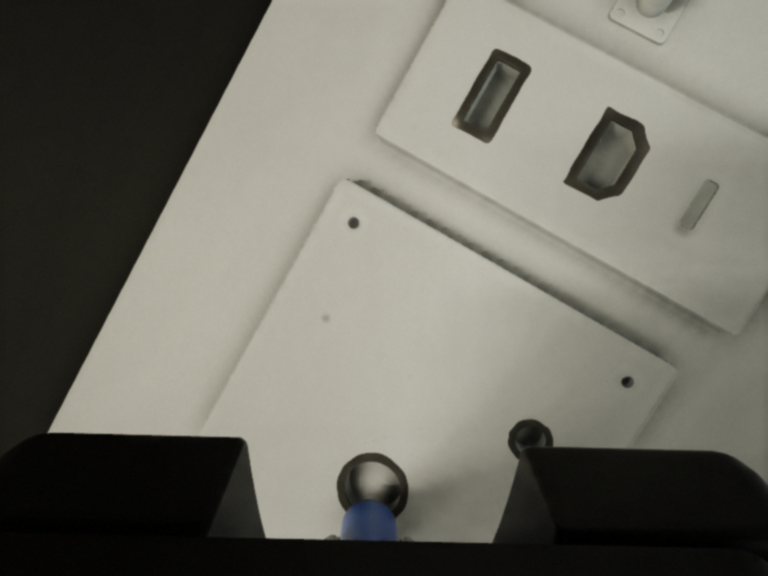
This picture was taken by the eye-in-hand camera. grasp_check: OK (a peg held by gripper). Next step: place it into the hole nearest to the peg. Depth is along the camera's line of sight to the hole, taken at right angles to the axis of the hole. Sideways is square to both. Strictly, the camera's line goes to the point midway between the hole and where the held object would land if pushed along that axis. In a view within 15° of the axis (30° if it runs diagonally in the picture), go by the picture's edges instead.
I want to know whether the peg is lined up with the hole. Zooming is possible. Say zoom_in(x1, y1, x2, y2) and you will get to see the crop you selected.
zoom_in(230, 366, 440, 576)
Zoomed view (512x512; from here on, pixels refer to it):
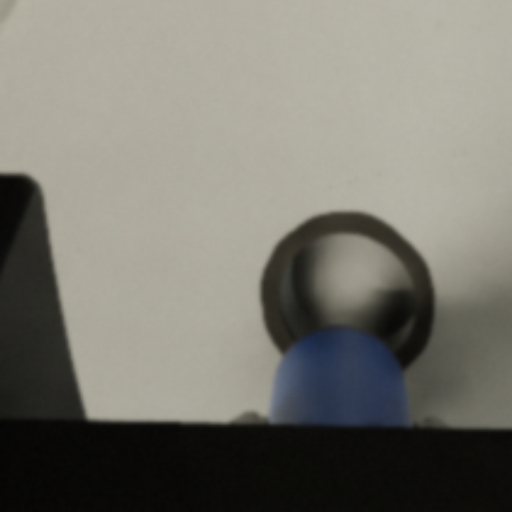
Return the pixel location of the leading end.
[339, 391]
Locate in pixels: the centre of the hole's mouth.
[347, 301]
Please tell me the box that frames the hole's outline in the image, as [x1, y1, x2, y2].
[279, 233, 416, 369]
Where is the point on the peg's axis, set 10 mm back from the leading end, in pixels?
[338, 420]
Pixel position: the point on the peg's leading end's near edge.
[362, 327]
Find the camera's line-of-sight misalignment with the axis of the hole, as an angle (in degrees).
23.2
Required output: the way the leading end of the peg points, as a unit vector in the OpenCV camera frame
[-0.02, 0.07, 1.00]
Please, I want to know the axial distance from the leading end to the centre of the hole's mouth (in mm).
5
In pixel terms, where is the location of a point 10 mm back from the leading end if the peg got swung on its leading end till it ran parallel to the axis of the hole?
[325, 431]
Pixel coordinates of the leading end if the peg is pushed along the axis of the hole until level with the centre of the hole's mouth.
[346, 373]
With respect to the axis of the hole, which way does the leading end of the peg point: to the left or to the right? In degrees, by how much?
6.0° left
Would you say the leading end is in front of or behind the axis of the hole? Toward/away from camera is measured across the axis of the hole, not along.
behind
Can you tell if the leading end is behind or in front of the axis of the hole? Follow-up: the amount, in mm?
8 mm behind
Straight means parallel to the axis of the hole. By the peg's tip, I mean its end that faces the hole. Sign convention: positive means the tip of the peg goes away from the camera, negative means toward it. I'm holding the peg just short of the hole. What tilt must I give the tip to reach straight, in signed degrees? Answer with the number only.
-9.6
